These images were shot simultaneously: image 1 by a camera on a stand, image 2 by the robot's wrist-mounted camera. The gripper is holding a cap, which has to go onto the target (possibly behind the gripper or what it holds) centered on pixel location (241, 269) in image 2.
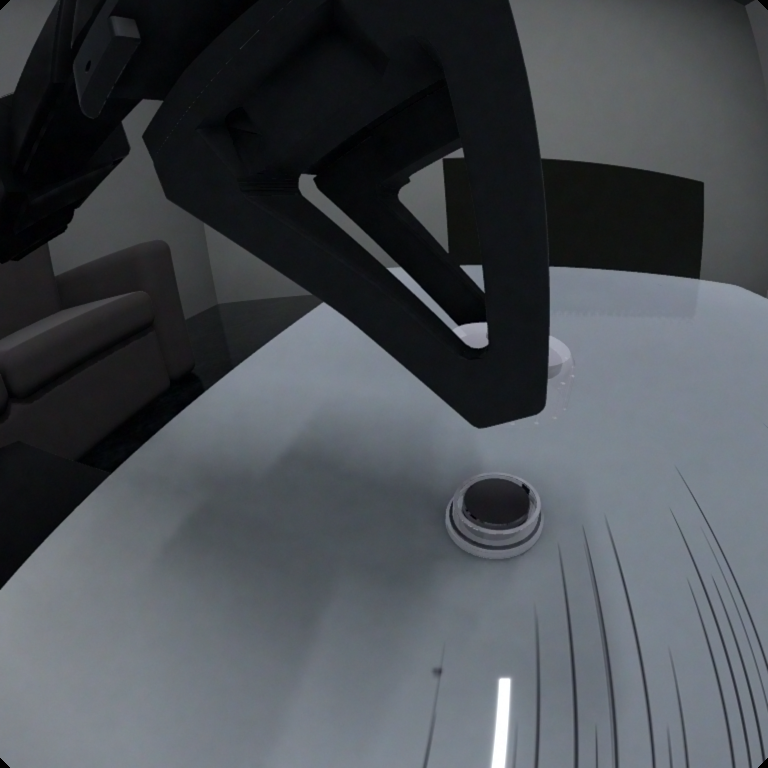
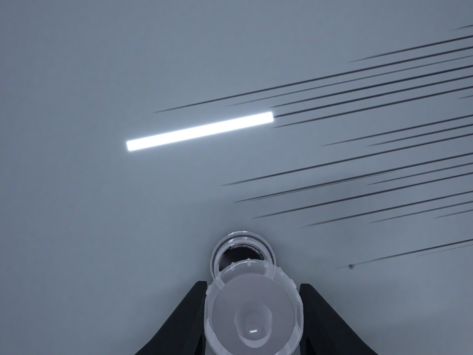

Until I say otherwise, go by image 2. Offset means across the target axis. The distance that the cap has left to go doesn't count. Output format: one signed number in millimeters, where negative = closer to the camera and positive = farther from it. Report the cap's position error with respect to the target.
1.5

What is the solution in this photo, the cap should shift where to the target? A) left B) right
A

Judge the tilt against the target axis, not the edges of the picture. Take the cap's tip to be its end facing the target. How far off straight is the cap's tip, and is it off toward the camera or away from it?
6°, away from the camera

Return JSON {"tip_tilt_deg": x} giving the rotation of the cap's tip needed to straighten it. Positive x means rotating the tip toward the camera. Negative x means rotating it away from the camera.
{"tip_tilt_deg": 6}
